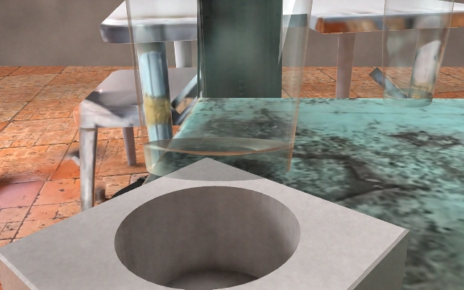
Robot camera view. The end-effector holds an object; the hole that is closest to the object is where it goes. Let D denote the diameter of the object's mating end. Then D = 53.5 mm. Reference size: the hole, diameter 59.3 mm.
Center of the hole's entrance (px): (208, 228)
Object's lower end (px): (218, 168)
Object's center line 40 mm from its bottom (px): (219, 39)
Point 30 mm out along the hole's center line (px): (203, 142)
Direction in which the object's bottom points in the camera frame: [-0.02, 0.99, 0.11]
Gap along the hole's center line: 19 mm
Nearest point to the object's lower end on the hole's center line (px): (205, 174)
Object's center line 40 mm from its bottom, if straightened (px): (212, 40)
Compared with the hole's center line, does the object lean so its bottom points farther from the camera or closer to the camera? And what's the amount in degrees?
Closer, 15 degrees
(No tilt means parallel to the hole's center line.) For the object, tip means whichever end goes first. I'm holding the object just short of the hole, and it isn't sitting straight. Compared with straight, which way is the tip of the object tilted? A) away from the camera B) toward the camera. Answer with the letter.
B
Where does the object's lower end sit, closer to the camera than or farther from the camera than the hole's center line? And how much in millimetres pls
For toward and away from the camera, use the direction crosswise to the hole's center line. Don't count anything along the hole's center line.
Farther, 4 mm
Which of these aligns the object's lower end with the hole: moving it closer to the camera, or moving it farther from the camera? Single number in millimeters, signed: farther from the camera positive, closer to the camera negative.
-4
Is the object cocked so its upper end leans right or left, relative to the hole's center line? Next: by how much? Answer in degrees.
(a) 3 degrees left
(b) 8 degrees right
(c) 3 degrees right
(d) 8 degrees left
c
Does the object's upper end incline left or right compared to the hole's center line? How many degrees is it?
Right, 3 degrees
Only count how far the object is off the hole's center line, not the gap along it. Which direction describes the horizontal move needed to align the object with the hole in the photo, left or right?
Left
